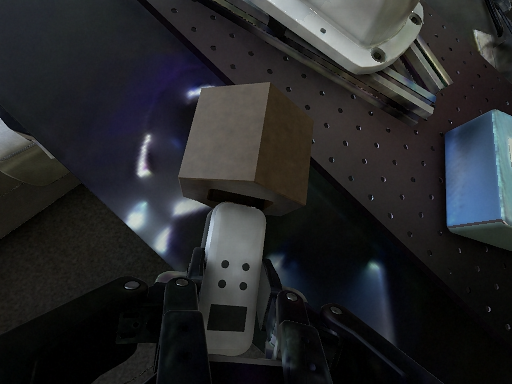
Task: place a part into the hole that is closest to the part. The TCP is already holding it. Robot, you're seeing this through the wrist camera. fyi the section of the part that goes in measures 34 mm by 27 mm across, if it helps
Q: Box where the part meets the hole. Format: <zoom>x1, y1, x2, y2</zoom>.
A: <zoom>120, 140, 350, 370</zoom>
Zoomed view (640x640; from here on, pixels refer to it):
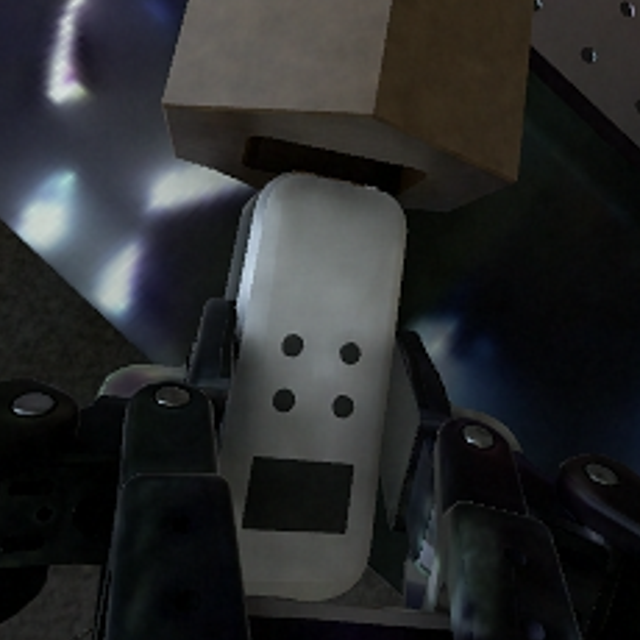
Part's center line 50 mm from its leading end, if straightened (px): (286, 416)
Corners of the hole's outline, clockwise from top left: (247, 132), (434, 172), (394, 197), (240, 166)

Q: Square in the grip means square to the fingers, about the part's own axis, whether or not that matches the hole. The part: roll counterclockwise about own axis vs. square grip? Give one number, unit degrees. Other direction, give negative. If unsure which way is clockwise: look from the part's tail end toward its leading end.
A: -10
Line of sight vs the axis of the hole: 76°
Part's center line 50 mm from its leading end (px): (291, 417)

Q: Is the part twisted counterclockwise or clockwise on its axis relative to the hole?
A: Clockwise

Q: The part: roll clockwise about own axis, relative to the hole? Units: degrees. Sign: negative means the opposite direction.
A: 8

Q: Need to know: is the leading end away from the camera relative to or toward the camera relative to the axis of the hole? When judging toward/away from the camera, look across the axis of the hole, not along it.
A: Away
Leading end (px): (327, 188)
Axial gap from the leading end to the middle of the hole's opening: 2.0 mm

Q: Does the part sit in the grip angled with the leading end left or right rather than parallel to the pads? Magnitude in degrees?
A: Left, 1°
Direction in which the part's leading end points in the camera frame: [0.13, -0.94, 0.31]

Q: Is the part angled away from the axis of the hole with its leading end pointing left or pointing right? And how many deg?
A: Left, 1°
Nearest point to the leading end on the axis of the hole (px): (328, 178)
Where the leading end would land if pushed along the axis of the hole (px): (329, 180)
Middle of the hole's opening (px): (330, 169)
